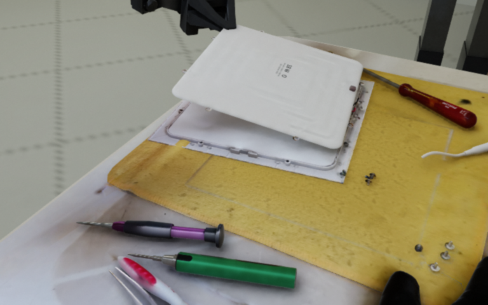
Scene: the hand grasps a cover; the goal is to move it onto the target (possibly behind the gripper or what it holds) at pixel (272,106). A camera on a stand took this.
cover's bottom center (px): (276, 78)
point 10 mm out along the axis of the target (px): (272, 98)
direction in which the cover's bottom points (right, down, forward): [-0.15, 0.73, 0.67]
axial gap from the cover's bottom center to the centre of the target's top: 0.026 m
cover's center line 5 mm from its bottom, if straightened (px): (276, 74)
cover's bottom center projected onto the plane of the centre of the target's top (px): (275, 97)
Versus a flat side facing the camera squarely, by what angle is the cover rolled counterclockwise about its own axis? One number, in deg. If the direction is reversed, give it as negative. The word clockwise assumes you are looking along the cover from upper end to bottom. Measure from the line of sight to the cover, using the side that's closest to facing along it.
-9
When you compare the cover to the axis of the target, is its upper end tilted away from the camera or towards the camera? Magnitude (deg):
towards, 5°
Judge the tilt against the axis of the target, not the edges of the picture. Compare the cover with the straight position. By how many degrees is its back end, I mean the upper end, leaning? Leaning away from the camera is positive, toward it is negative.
-5°
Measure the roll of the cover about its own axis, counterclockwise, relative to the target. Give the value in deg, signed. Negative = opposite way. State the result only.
1
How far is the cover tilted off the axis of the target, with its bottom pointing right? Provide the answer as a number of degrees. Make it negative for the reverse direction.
-9
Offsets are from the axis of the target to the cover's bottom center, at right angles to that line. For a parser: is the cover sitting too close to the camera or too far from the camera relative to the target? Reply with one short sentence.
It is too far from the camera.
